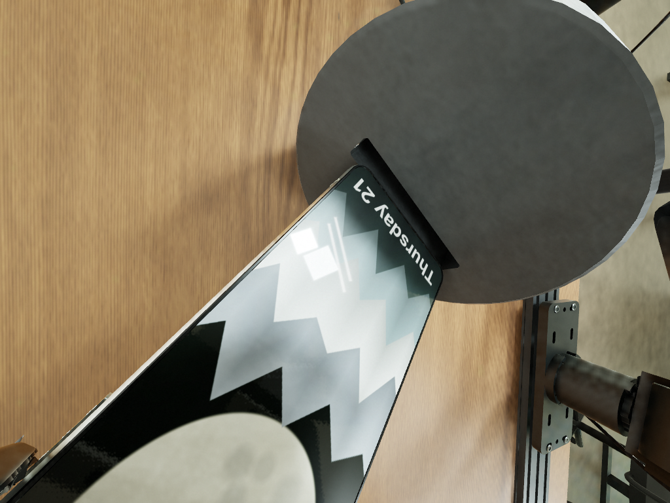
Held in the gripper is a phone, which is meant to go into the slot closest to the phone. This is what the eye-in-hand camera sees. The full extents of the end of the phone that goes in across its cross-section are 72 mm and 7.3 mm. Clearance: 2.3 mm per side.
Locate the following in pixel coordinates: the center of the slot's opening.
[407, 212]
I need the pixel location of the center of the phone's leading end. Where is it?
[402, 222]
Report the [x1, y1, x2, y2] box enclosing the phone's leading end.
[356, 162, 444, 269]
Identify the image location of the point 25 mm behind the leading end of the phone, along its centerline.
[380, 257]
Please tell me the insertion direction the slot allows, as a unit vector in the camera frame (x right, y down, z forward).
[0.54, -0.67, 0.51]
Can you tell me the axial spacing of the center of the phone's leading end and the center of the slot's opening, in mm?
2 mm
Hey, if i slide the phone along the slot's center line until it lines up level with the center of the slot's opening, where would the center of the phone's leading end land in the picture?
[404, 219]
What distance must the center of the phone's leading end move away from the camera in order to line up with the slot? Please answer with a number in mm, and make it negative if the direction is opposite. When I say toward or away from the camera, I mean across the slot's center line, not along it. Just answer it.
-4
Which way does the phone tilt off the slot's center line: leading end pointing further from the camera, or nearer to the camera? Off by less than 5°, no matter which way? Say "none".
none
